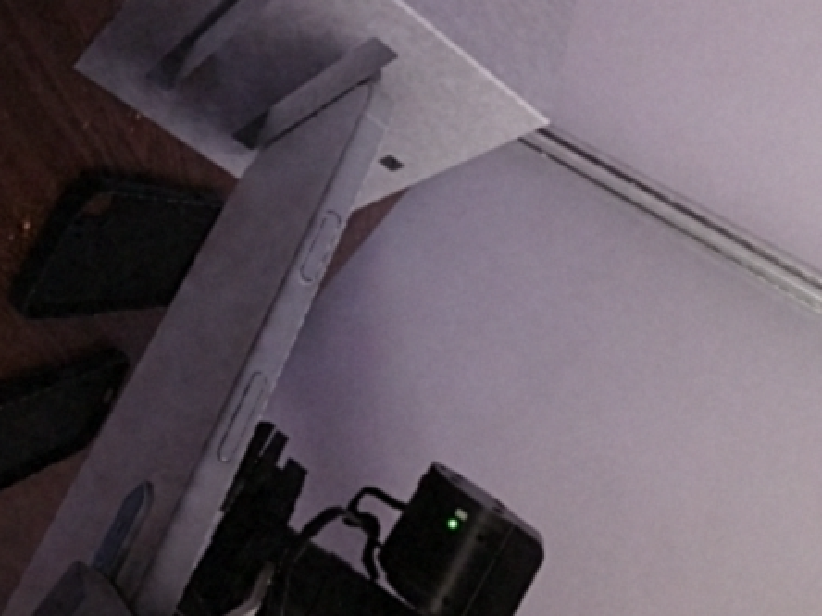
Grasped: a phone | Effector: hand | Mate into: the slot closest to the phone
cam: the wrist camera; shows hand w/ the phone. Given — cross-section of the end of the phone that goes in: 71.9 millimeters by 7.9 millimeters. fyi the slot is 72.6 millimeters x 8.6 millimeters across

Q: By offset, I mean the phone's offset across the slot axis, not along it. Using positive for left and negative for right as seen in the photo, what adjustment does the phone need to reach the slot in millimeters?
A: +6.3 mm

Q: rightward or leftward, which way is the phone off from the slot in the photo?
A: rightward

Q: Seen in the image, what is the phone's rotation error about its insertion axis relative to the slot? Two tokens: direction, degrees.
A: anticlockwise 2

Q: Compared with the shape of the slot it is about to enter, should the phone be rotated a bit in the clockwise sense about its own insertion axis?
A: Yes

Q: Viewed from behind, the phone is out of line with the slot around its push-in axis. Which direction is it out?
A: Counterclockwise

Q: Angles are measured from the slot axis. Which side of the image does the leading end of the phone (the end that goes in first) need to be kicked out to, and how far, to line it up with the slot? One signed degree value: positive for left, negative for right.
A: 4°

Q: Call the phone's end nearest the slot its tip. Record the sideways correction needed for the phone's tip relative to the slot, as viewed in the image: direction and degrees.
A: Left, 4°

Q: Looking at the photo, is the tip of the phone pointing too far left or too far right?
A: It's pointing too far right.

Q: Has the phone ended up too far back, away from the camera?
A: Yes

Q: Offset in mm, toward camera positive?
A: -3.9 mm
